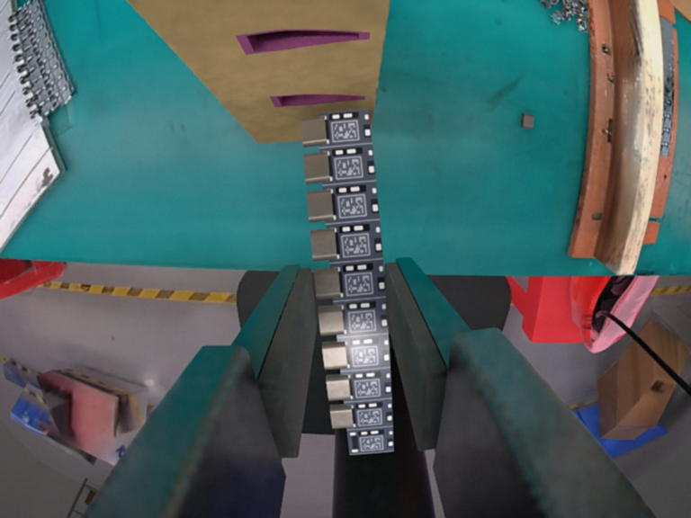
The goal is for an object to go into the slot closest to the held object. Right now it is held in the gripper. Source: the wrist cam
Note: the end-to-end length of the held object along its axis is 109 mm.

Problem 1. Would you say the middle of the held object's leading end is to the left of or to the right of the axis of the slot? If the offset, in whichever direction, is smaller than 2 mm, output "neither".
right
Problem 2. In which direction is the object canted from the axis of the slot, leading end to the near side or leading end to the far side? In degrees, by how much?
near side, 3 deg
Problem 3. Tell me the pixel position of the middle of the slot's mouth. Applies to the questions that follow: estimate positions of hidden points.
(318, 99)
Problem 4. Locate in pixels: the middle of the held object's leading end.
(334, 111)
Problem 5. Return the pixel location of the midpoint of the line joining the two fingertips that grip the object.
(350, 294)
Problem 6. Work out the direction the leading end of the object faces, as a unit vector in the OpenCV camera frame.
[-0.10, -0.99, -0.08]
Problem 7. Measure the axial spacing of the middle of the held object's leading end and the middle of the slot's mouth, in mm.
4.6 mm
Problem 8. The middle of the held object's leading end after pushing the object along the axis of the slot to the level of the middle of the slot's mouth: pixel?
(334, 98)
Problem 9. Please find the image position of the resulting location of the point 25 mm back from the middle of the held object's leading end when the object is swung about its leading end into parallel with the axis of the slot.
(335, 195)
